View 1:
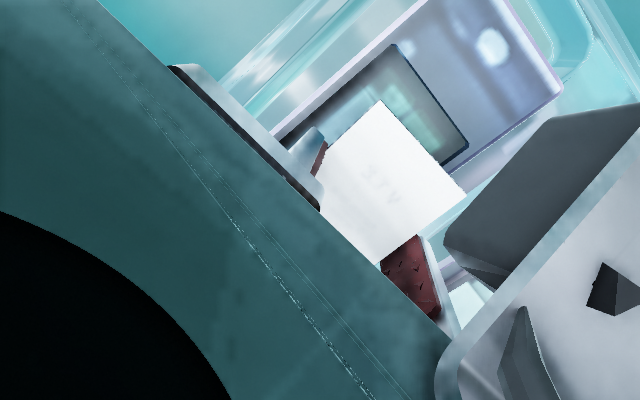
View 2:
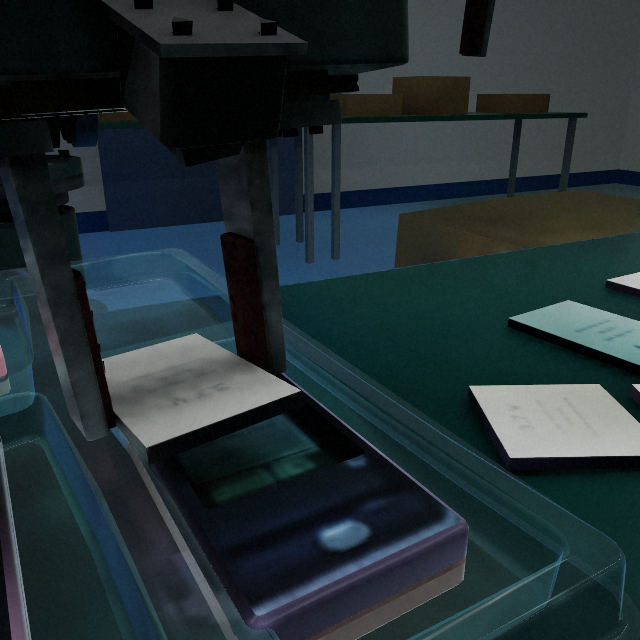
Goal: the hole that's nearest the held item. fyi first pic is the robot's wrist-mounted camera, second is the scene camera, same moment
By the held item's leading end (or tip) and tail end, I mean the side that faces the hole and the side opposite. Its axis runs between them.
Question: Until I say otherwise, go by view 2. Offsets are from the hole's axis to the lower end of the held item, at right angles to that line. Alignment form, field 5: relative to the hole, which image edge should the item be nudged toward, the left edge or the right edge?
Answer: Right edge
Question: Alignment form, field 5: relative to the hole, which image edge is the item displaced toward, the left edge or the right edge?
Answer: Left edge
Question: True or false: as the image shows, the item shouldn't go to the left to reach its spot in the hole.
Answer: True
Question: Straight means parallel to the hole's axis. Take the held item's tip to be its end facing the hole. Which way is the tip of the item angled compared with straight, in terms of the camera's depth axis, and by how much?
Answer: Toward the camera, 4°
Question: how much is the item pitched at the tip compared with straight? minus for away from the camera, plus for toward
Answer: +4°
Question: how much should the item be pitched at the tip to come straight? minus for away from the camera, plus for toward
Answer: -4°
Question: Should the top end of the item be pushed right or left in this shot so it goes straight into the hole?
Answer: Right.
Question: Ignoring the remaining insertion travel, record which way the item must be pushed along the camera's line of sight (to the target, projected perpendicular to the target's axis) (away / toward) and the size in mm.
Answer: Toward, 7.5 mm
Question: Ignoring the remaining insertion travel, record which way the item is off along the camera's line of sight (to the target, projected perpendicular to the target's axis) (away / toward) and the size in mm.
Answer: Away, 7.5 mm
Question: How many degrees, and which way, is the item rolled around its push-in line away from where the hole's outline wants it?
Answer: 4° counterclockwise.
